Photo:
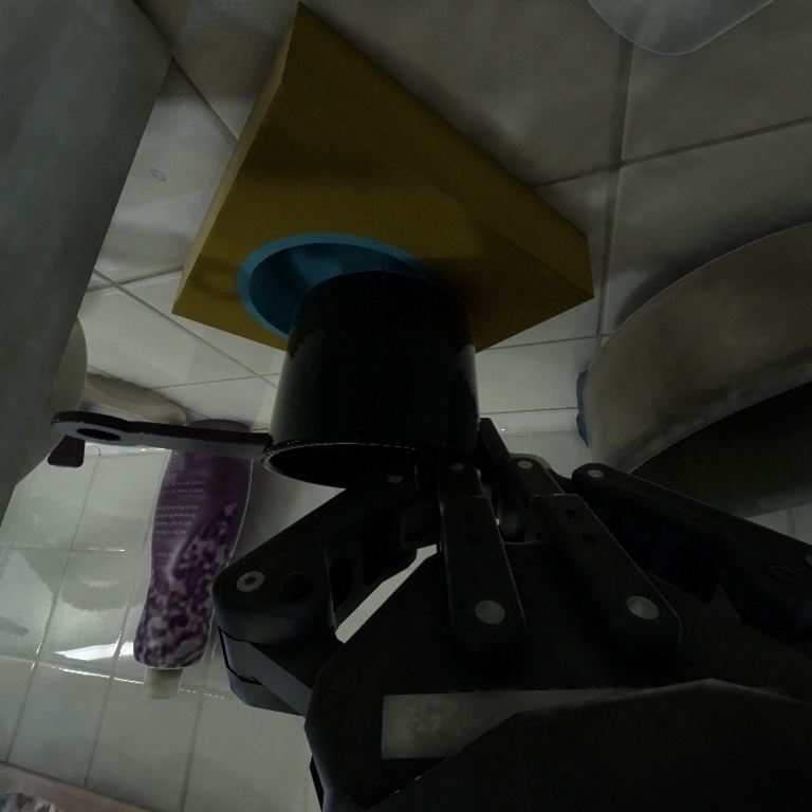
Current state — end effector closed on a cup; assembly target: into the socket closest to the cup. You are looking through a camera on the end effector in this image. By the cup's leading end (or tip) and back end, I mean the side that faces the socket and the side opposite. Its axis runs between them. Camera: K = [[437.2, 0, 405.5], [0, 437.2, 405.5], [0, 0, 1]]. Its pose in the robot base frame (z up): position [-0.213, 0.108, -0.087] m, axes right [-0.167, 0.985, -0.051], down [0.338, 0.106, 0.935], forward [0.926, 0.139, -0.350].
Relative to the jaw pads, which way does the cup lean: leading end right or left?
Right

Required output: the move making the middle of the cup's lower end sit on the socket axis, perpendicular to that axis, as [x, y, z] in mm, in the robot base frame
[-2.2, -14.9, 0.0]

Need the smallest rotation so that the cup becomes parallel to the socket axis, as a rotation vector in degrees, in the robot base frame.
[0, 1, 0]

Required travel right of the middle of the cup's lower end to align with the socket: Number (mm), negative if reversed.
-14.8

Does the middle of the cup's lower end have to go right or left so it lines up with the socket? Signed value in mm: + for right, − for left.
-14.8

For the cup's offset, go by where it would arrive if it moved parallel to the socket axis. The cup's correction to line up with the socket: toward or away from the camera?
Toward

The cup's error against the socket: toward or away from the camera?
Away

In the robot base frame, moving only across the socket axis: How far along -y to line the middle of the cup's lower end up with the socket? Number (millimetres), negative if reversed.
14.9

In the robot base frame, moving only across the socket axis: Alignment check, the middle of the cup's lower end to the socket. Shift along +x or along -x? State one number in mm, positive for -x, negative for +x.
2.2

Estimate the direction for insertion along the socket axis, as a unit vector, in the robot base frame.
[0.00, 0.00, -1.00]

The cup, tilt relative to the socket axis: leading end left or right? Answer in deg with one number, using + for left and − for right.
0

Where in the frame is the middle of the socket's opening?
(348, 309)

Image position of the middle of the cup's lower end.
(384, 322)

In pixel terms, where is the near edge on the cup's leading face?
(394, 267)

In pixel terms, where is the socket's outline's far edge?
(347, 353)

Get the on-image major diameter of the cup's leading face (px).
172

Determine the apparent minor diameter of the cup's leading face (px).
93

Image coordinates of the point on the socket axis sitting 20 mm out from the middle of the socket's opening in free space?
(343, 354)

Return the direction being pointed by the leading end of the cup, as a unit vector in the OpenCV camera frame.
[0.04, -0.93, 0.36]

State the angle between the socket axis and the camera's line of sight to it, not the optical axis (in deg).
58

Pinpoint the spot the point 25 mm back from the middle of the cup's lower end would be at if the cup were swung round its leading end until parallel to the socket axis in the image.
(380, 379)

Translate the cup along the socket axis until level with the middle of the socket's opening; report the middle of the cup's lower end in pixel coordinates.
(385, 317)
